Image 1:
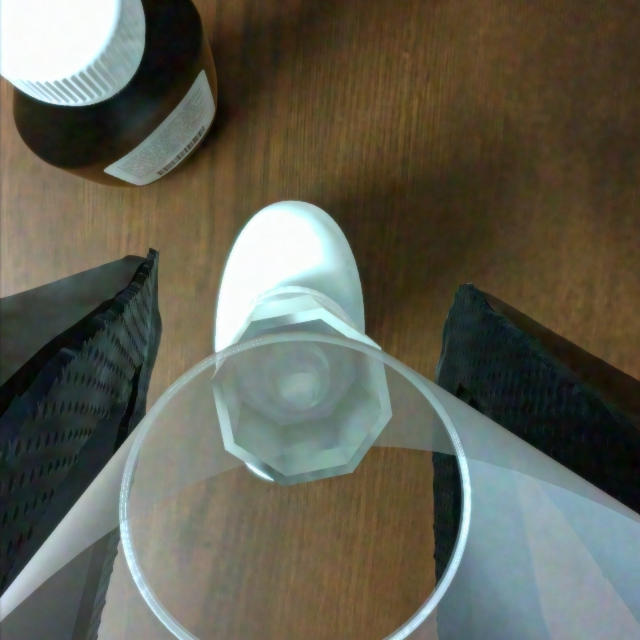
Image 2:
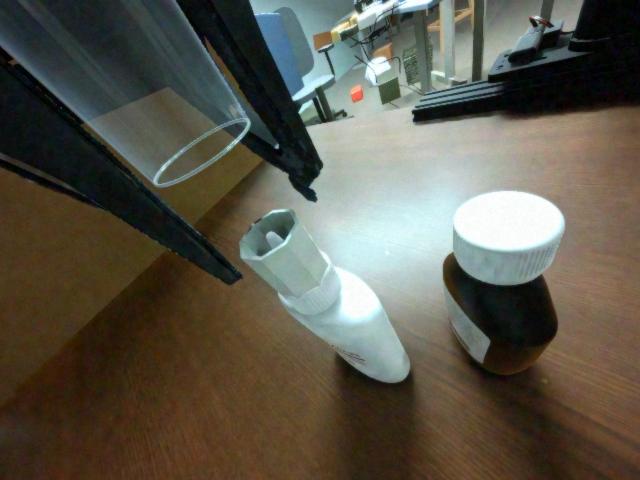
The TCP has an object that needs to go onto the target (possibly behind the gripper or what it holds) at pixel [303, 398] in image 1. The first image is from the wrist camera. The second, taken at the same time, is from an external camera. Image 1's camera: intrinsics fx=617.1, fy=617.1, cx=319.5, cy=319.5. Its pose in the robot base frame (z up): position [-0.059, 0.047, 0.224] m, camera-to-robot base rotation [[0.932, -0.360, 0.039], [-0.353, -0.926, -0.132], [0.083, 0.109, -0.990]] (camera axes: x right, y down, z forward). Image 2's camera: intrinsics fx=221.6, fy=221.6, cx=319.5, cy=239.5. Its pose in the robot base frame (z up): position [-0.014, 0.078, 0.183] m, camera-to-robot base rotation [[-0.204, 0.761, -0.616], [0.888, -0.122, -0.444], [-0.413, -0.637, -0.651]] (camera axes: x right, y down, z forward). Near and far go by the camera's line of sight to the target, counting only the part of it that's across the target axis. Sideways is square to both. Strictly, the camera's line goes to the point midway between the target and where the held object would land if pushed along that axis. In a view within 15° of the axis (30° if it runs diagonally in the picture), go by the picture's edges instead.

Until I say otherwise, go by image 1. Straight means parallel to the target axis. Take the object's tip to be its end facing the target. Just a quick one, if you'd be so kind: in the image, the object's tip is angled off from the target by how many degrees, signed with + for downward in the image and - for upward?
+3°
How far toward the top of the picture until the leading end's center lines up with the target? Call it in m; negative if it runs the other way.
0.0021
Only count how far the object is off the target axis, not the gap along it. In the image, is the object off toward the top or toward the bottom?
Bottom
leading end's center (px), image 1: (299, 506)
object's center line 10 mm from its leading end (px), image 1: (308, 556)
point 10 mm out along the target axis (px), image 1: (307, 417)
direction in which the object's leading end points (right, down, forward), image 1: [-0.09, -0.06, 0.99]
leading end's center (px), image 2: (203, 150)
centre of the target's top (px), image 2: (267, 232)
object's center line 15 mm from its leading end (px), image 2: (155, 93)
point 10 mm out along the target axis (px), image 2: (250, 212)
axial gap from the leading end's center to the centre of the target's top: 0.0317 m
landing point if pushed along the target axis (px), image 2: (267, 227)
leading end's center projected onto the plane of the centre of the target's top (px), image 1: (288, 413)
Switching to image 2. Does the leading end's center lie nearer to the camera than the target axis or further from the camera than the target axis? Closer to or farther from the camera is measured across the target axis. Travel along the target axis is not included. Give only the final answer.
further
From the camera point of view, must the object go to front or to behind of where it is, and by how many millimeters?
To front, 2.7 mm
